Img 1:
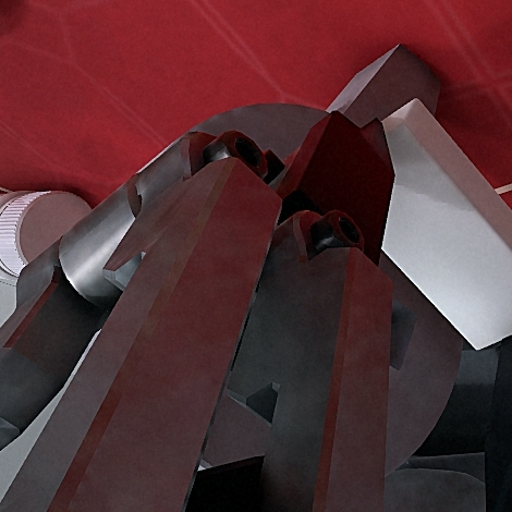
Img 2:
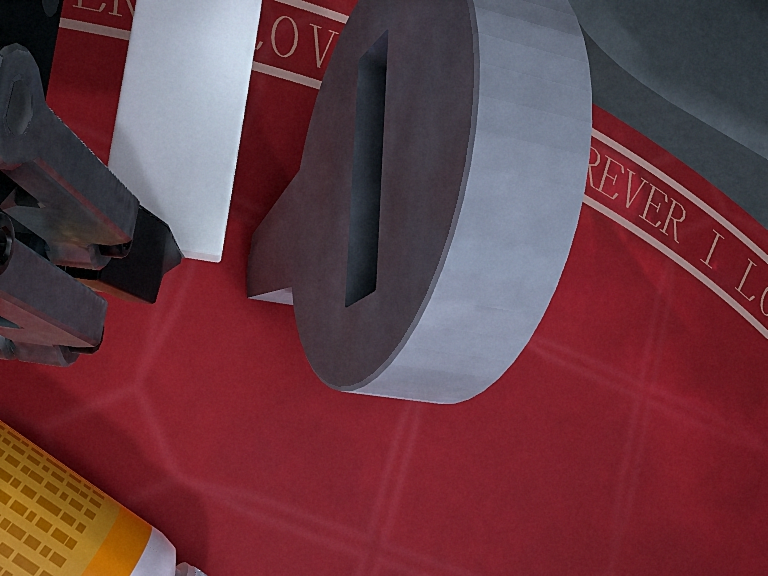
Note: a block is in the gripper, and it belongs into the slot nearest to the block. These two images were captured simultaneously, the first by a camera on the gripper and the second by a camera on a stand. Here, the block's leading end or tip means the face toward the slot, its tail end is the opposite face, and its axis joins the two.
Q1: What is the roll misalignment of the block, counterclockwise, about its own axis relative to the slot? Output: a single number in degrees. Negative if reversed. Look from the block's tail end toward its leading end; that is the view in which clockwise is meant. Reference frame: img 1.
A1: -11
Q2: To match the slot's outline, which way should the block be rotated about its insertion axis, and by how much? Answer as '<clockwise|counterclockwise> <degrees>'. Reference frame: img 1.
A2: counterclockwise 11
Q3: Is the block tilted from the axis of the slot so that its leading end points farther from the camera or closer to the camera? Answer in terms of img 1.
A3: Closer
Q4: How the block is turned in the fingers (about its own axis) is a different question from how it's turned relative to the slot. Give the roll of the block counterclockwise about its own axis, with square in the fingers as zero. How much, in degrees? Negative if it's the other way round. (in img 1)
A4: 0
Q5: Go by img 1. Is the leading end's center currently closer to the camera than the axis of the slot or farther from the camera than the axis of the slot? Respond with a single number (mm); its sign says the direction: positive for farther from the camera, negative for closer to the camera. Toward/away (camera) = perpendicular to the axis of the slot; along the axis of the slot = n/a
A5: 4
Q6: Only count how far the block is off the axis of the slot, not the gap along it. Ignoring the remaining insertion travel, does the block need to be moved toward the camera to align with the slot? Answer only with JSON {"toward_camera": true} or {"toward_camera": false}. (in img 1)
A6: {"toward_camera": true}
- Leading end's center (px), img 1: (407, 254)
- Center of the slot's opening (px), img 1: (322, 284)
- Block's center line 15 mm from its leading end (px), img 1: (463, 223)
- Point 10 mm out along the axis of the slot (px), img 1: (348, 273)
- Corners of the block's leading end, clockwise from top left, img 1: (334, 151), (485, 316), (476, 352), (315, 180)
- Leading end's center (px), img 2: (241, 131)
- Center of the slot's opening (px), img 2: (366, 167)
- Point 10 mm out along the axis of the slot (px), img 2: (319, 157)
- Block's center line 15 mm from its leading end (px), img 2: (161, 117)
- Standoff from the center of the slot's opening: 25 mm
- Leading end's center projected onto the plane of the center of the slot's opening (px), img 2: (361, 157)
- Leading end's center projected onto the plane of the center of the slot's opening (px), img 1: (338, 281)
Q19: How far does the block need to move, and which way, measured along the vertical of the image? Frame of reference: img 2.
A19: 2 mm toward the bottom
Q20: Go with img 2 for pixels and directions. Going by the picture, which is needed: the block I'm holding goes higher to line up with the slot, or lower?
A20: lower
